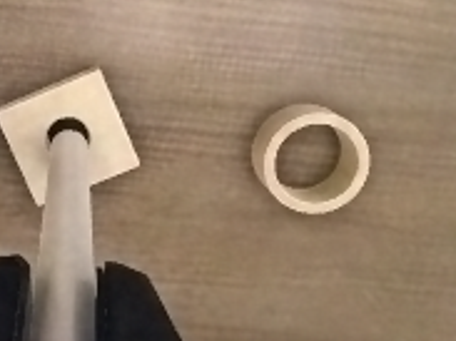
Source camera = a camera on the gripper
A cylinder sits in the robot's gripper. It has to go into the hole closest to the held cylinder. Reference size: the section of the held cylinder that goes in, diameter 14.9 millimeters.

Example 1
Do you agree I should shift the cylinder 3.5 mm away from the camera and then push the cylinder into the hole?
Not yet. That move goes the wrong way. Tilt the cylinder's back end 4 deg toward the camera, pivoting on its leading end. Move the cylinder 3.5 mm toward the camera. Then push it straight in.
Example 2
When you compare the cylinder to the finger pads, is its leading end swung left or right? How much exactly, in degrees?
0 deg
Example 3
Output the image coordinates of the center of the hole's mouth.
(67, 138)
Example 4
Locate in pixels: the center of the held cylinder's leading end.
(69, 147)
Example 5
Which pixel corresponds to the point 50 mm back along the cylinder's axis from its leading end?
(69, 208)
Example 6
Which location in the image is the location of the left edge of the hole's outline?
(46, 139)
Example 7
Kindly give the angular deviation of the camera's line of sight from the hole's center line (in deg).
18 deg
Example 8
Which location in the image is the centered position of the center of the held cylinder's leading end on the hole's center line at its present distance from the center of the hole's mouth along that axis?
(67, 139)
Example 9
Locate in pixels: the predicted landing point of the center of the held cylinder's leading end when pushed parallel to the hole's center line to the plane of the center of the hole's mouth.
(69, 146)
